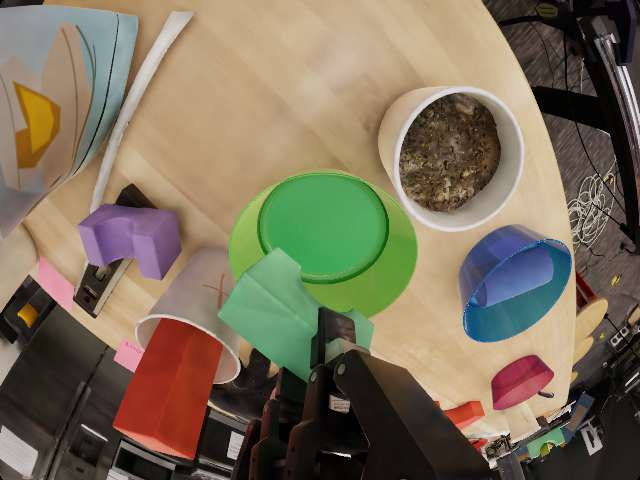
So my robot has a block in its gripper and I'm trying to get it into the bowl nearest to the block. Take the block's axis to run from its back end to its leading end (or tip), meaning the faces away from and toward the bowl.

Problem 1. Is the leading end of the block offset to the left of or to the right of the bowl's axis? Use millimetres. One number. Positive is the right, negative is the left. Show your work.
Leading end at (310, 305), bowl at (323, 267)
Gap along the axis ≈ 16.0 mm
Pushed straight in, it lands at (311, 288)
Its miss has a component of 11.7 px to the left
Scale that way ≈ 1.58 px/mm
Offset = 11.7 / 1.58 = 7.4 mm
So: -7.4

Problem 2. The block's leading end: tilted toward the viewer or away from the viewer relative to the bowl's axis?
Away

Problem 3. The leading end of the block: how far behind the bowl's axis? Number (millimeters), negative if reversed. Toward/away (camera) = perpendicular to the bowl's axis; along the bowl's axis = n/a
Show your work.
Leading end at (310, 305), bowl at (323, 267)
Gap along the axis ≈ 16.0 mm
Pushed straight in, it lands at (311, 288)
Its miss has a component of 21.2 px away from the viewer
Scale that way ≈ 1.21 px/mm
Offset = 21.2 / 1.21 = 17.5 mm
So: 17.5

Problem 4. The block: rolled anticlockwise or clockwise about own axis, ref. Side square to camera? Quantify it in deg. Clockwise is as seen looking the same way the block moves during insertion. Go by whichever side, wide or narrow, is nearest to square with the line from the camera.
Clockwise, 8°

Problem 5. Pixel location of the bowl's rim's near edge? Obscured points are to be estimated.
(326, 175)

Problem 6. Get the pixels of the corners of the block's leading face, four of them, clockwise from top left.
(277, 245), (376, 324), (339, 355), (250, 285)

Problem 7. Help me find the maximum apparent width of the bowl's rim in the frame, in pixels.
186 px

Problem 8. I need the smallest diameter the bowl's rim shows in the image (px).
152 px

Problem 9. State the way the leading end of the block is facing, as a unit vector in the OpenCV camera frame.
[0.29, -0.30, 0.91]

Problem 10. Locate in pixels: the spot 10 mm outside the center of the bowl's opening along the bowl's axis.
(323, 277)

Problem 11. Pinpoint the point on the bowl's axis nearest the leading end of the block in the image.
(323, 284)

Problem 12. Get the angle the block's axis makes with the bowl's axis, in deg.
21°
